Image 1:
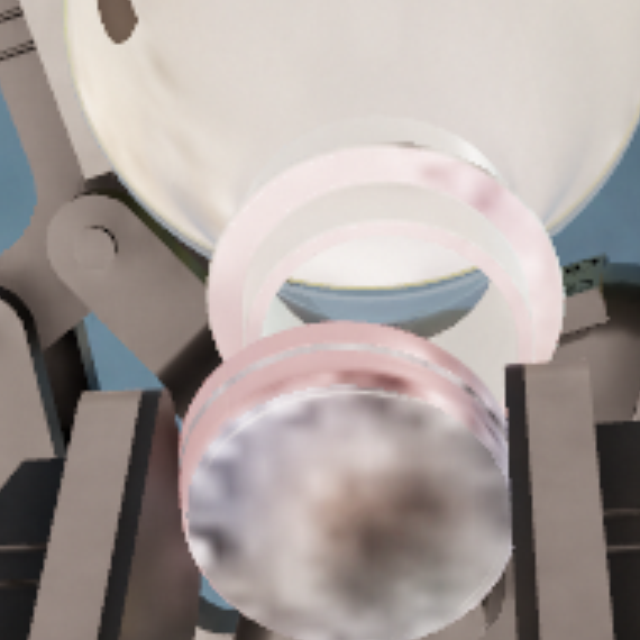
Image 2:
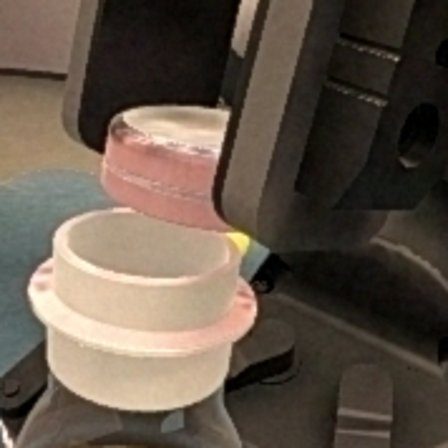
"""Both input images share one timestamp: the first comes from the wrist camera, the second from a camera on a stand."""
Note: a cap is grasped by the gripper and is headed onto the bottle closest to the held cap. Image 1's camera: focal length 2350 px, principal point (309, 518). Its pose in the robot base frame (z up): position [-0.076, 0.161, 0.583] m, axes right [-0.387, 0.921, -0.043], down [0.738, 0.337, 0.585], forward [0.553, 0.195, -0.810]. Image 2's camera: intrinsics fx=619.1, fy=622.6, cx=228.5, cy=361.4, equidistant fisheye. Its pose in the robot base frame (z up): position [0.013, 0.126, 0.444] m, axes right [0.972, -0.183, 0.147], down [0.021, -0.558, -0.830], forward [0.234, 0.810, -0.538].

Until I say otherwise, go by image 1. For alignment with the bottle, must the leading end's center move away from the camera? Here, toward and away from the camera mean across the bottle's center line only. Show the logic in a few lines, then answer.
Image 1: leading end at (347, 464), bottle at (389, 350)
Image 2: leading end at (212, 191), bottle at (148, 239)
Let g be the gap along the axis, d the offset away from image 1's camera, and s the offset to the right in image 1
s ≈ -3.1 mm
In image 1 it looks 9.6 mm out along the axis: 0.53 g + 0.85 d + 0.01 s = 9.6
In image 2 it looks 7.0 mm out along the axis: 0.92 g + 0.18 d + 0.34 s = 7.0
Solving: g = 7.4 mm, d = 6.7 mm
=> No

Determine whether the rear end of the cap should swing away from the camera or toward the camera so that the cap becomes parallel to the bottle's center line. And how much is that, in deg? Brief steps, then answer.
Leading end at (347, 464)
10 mm back along its center line: (341, 535)
If it were straight, that would be at (343, 534)
The difference has a component of 0.8 px away from the camera
At about 10.02 px/mm, that's 0.8 / 10.02 = 0.1 mm
Its rear end leans asin(0.1 / 10) = 1° that way, so its leading end points toward the camera
=> 1° toward

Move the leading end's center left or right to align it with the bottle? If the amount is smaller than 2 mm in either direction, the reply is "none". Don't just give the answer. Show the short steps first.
Leading end at (347, 464), bottle at (389, 350)
Gap along the axis ≈ 7.4 mm
Pushed straight on, it lands at (349, 415)
Its miss has a component of 36.6 px left
Scale that way ≈ 11.68 px/mm
Offset = 36.6 / 11.68 = 3.1 mm
=> Right
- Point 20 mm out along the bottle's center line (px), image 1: (385, 485)
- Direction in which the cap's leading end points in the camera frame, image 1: [0.06, -0.59, 0.80]
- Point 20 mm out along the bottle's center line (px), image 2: (165, 87)
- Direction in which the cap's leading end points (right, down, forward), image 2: [-0.16, 0.82, 0.54]
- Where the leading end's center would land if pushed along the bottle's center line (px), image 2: (204, 244)
